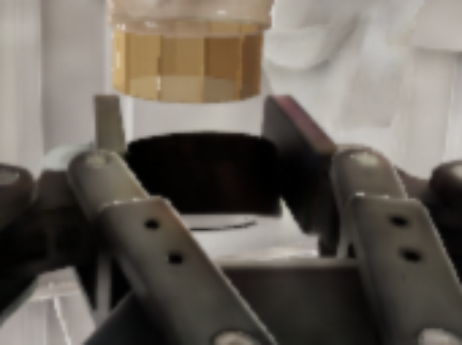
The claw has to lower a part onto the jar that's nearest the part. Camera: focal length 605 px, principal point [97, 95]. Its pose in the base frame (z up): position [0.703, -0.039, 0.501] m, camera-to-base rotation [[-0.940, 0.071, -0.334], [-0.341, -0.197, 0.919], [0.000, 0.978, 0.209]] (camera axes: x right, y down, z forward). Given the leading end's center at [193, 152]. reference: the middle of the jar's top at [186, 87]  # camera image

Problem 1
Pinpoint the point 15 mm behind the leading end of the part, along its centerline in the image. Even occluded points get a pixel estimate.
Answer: [196, 207]

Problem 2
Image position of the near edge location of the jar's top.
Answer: [185, 103]

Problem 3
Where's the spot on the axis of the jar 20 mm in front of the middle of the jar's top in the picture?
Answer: [184, 159]

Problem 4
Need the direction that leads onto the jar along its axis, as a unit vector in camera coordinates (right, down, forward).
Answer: [0.00, -0.98, -0.21]

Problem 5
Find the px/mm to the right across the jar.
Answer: 3.8

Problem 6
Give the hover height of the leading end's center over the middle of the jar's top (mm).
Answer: 18.7 mm

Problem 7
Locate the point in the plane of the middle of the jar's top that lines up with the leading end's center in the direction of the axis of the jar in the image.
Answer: [195, 85]

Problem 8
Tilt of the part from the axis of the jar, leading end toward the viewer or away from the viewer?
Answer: Away

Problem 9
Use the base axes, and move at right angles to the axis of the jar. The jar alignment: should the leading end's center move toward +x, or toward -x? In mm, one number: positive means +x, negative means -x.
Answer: +3.7

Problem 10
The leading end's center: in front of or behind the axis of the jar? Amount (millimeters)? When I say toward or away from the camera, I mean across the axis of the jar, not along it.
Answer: Unclear from this view: somewhere between 2.0 mm in front and 14.0 mm behind. I'd look again from closer, or from another side.

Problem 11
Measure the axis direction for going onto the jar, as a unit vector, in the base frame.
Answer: [0.00, 0.00, -1.00]

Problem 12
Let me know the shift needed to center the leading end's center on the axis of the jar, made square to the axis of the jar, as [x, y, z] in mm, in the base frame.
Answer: [3.7, -1.7, 0.0]

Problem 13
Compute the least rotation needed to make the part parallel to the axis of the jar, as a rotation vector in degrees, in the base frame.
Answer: [-29, -10, 0]

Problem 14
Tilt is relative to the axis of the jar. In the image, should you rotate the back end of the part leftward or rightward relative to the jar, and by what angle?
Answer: Leftward, 5°

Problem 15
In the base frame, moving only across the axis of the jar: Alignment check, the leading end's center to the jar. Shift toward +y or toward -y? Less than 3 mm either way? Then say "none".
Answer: none

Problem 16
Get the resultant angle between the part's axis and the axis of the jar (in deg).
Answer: 31 deg
